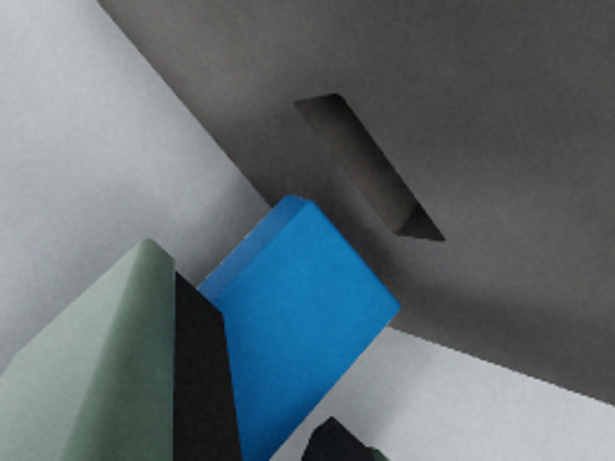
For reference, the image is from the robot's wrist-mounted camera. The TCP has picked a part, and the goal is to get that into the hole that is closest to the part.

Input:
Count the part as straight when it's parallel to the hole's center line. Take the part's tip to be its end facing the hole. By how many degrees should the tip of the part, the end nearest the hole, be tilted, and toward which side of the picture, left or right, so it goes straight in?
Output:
4° to the left
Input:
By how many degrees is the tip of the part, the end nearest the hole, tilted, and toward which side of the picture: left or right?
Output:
4° to the right
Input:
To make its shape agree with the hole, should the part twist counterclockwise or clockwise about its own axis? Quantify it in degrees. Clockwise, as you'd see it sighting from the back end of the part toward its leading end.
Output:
Clockwise, 2°
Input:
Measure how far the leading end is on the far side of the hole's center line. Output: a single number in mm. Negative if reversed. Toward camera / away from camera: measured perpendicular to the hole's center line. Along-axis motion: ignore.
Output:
14.7
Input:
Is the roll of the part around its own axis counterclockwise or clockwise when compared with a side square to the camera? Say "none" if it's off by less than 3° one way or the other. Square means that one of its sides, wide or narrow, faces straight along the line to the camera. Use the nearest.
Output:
Clockwise
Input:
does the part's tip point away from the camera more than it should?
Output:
no
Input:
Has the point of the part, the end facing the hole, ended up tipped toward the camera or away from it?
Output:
Toward the camera
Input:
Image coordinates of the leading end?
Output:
[345, 249]
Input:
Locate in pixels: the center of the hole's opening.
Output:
[369, 171]
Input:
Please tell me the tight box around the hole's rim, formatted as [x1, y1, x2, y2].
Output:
[290, 92, 448, 242]
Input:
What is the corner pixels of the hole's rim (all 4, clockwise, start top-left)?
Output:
[290, 101], [339, 92], [448, 242], [392, 234]
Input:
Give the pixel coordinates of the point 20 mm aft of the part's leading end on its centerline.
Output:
[242, 362]
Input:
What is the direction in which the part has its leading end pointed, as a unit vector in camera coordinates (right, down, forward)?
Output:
[0.69, -0.70, 0.17]
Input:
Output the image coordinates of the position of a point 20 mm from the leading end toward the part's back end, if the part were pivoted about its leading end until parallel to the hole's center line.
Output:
[251, 369]
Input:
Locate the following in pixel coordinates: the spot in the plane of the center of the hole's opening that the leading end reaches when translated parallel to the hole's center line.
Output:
[361, 229]
